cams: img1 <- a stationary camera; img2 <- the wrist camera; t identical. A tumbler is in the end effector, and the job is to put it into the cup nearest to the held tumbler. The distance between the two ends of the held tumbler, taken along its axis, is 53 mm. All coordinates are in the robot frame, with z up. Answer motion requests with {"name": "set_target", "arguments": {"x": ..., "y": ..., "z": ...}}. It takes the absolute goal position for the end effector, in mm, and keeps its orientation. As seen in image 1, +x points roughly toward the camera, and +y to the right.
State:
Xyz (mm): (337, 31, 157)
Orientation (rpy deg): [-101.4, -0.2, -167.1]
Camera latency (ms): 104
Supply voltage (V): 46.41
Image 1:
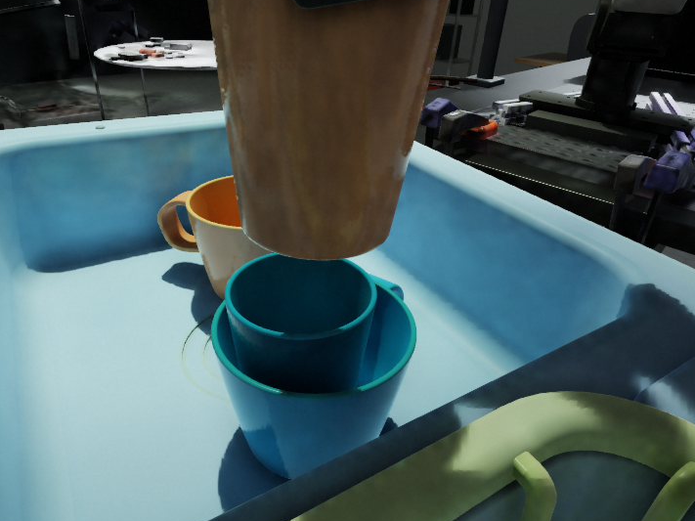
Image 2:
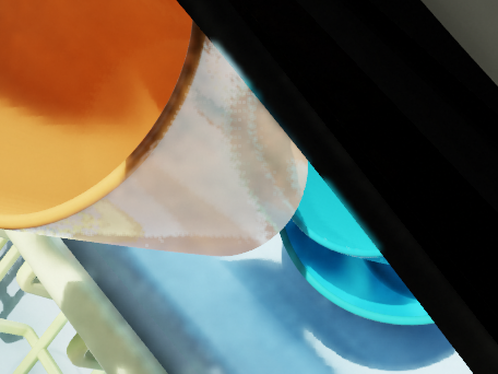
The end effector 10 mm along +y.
{"name": "set_target", "arguments": {"x": 337, "y": 41, "z": 157}}
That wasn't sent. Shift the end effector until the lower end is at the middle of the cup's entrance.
{"name": "set_target", "arguments": {"x": 317, "y": 27, "z": 128}}
